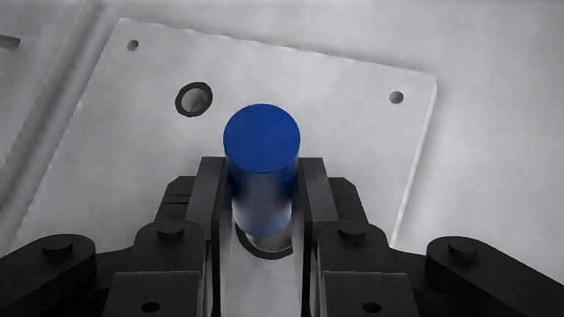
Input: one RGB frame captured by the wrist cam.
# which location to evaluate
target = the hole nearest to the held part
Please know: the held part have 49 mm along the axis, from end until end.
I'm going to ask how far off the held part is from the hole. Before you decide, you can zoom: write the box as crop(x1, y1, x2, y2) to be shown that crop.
crop(130, 87, 360, 317)
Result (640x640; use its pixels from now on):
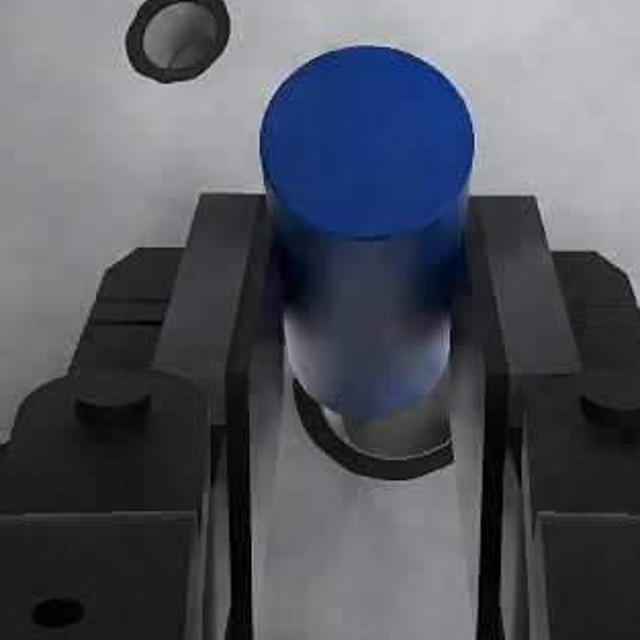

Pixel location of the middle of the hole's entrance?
(401, 376)

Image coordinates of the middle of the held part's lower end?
(368, 341)

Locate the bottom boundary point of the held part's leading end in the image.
(367, 420)

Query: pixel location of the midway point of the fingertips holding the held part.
(367, 332)

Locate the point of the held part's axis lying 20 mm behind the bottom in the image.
(367, 273)

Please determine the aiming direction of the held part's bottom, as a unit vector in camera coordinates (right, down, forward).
[-0.03, 0.38, 0.93]

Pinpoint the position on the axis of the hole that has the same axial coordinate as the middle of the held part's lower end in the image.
(388, 358)

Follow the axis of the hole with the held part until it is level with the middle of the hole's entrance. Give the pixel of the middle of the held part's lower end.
(381, 359)

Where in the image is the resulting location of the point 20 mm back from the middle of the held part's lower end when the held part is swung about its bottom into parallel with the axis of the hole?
(315, 270)

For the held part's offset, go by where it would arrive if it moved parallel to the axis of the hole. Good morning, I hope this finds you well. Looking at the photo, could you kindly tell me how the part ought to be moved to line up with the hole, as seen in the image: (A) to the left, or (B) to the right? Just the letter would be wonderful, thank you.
B

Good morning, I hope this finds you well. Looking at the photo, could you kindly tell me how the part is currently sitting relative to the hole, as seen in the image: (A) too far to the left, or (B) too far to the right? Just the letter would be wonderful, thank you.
A

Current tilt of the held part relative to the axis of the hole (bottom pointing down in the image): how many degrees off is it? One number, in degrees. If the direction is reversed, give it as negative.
-1

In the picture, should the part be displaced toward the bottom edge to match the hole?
Yes

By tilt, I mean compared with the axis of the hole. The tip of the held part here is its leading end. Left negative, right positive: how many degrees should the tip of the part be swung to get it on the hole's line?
13°

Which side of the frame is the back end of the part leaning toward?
Right
